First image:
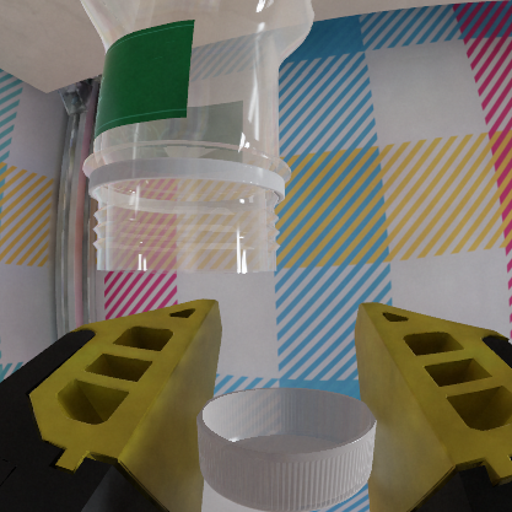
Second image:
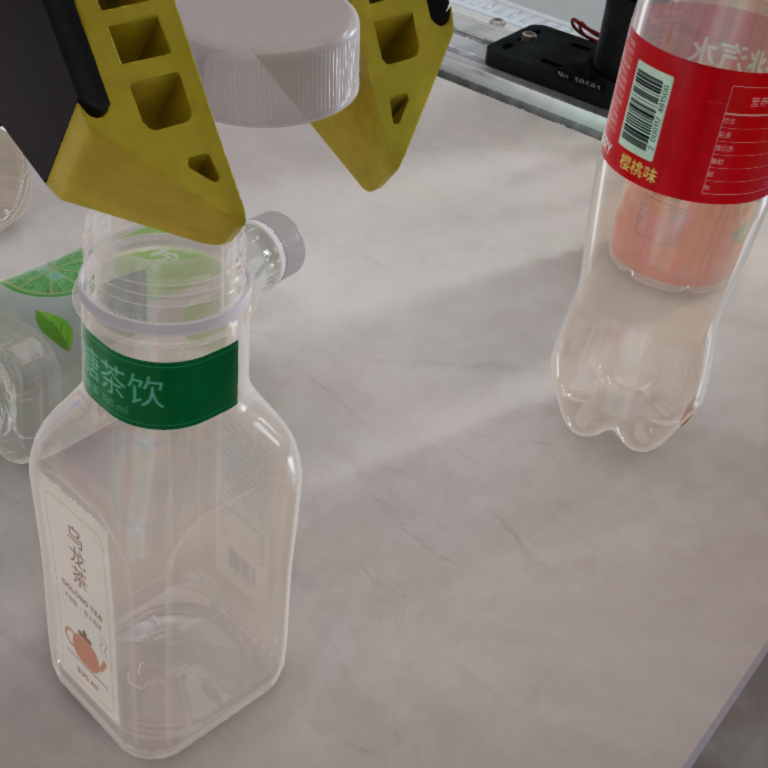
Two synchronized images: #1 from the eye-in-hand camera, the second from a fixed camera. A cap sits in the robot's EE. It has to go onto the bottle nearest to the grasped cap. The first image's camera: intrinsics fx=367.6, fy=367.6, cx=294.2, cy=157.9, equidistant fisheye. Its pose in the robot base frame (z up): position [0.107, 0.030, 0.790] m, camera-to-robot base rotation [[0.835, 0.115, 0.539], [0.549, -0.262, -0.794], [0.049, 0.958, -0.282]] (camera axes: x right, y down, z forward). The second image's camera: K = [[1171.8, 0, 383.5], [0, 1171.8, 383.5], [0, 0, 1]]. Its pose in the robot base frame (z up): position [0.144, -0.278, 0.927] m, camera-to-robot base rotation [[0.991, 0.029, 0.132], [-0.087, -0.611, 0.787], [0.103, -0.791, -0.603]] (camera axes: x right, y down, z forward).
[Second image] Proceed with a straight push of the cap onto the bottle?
Not yet. Tilt the cap's back end 3° right, pivoting on its leading end. Move the cap 20.9 mm left. Then slide it straight on.
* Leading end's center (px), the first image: x=286, y=413
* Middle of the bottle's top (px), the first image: x=186, y=272
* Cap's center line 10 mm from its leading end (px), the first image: x=285, y=449
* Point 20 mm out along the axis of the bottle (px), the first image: x=192, y=369
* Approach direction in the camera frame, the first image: [-0.05, -0.96, 0.28]
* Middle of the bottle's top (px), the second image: x=165, y=222
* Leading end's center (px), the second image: x=263, y=83
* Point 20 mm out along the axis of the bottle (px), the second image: x=164, y=141
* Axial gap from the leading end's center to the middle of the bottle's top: 34.4 mm
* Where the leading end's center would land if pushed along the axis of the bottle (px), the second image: x=257, y=225
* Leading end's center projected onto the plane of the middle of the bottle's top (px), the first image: x=278, y=269
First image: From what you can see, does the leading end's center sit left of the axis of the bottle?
No
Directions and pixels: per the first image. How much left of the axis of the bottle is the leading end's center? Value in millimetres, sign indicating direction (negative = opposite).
-19.2
